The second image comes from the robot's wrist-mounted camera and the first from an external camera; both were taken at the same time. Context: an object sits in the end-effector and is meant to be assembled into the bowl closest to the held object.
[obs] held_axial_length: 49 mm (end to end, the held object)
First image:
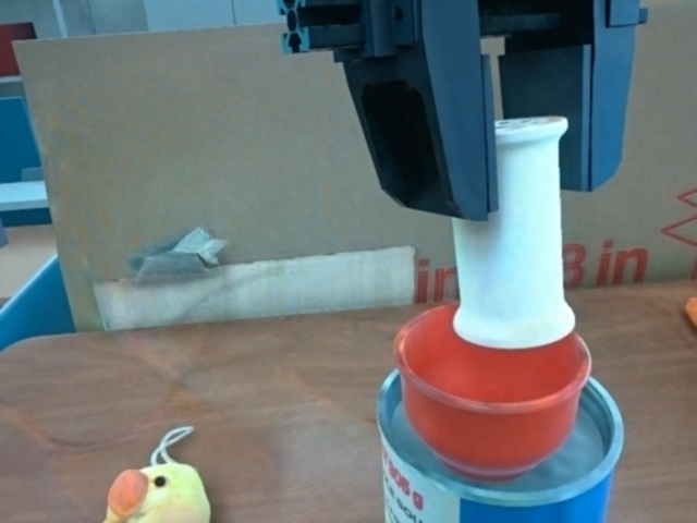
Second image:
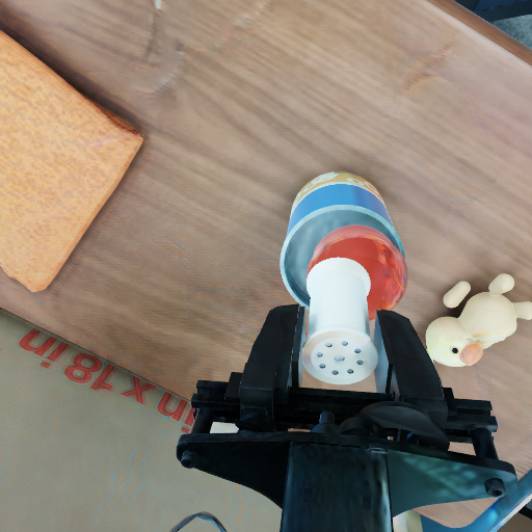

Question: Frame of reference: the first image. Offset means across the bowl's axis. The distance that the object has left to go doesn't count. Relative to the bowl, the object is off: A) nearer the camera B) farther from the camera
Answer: B
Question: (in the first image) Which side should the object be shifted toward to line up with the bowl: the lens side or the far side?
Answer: the lens side
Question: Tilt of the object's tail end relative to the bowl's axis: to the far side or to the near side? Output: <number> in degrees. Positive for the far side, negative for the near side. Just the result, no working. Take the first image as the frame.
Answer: 7
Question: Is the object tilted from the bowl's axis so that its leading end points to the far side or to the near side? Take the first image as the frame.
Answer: near side
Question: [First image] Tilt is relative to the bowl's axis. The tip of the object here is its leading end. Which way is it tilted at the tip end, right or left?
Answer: right
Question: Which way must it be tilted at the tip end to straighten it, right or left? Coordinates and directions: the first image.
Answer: left
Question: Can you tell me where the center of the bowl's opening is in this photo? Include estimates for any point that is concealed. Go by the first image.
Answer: (488, 346)
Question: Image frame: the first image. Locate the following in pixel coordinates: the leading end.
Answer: (512, 323)
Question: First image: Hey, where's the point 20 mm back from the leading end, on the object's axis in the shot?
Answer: (507, 247)
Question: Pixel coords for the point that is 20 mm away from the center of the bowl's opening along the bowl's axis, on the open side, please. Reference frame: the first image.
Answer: (492, 273)
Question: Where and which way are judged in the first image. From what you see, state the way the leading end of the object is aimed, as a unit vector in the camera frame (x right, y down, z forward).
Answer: [0.15, 0.95, 0.28]
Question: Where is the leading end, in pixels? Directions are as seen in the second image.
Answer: (338, 283)
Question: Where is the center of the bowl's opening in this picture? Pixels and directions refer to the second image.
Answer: (356, 280)
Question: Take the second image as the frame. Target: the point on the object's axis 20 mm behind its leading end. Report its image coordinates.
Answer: (338, 310)
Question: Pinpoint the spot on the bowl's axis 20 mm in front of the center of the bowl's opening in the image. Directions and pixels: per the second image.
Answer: (359, 300)
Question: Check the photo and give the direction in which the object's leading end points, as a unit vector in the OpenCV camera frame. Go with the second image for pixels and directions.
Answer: [0.11, -0.55, 0.83]
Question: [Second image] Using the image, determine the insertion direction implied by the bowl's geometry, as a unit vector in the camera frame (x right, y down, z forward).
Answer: [0.11, -0.41, 0.91]
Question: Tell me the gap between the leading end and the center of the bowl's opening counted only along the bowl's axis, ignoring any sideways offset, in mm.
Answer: 3.0 mm
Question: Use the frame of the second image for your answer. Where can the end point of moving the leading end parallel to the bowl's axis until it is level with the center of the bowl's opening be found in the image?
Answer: (337, 280)
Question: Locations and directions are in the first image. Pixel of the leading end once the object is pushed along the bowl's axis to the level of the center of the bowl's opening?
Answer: (511, 333)
